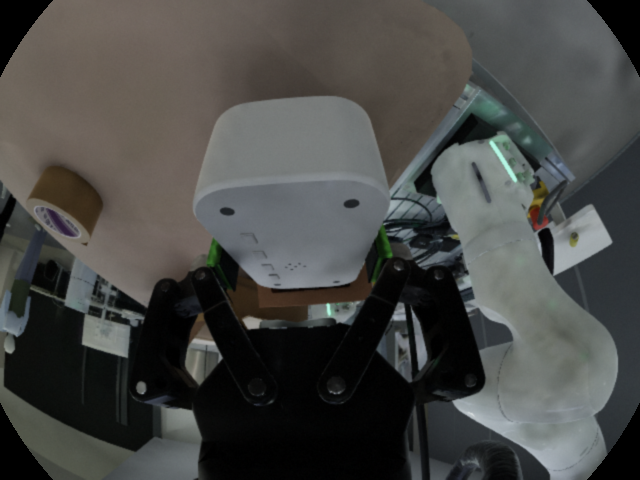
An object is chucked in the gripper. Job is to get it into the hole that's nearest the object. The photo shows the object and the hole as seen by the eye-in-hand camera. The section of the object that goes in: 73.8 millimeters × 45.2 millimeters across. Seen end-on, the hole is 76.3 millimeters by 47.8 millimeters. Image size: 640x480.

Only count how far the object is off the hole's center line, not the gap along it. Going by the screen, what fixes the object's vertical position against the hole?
Bring it lower
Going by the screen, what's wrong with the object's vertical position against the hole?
It's high
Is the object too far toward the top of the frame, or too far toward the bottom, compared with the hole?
Too far toward the top
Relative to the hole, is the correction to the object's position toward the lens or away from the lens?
Away from the lens
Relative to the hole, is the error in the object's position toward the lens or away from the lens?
Toward the lens
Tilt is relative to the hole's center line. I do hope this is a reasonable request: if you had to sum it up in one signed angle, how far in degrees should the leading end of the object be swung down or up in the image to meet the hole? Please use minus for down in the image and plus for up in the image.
+18°
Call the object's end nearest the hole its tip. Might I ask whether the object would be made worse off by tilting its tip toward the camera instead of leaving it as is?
No
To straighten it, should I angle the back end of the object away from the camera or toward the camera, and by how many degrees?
Away from the camera, 10 degrees
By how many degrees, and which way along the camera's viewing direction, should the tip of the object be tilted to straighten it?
10° toward the camera
